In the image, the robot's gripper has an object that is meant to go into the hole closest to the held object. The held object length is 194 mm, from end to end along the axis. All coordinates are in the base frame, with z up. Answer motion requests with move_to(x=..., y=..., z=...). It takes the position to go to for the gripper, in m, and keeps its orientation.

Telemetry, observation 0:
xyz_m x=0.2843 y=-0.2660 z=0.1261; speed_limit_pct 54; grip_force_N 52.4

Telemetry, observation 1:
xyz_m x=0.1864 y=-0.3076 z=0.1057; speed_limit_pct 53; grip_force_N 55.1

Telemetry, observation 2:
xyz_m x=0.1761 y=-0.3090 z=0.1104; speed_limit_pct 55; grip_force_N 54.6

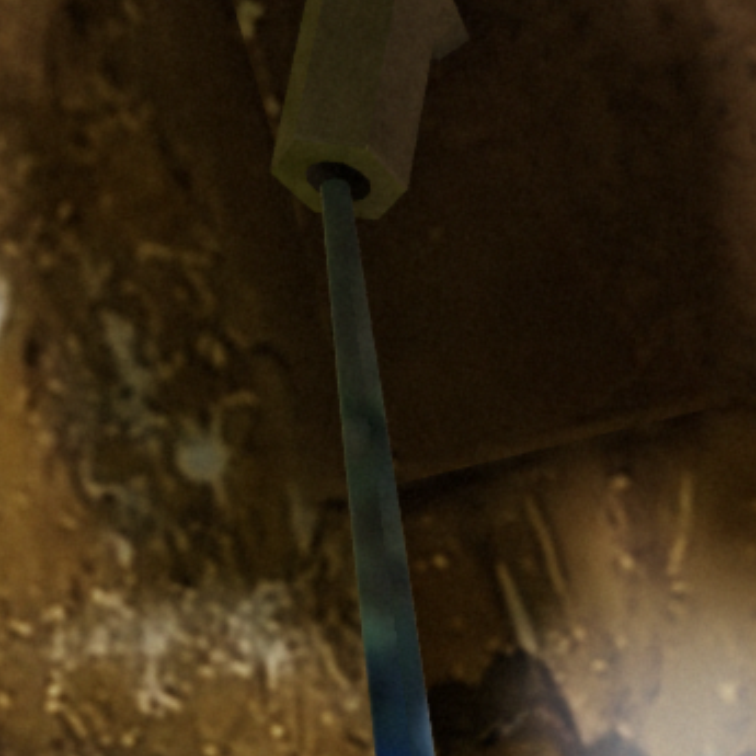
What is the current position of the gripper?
x=0.1761 y=-0.3090 z=0.1104
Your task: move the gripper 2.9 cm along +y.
move_to(x=0.1761, y=-0.2800, z=0.1104)
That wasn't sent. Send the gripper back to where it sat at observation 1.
move_to(x=0.1864, y=-0.3076, z=0.1057)
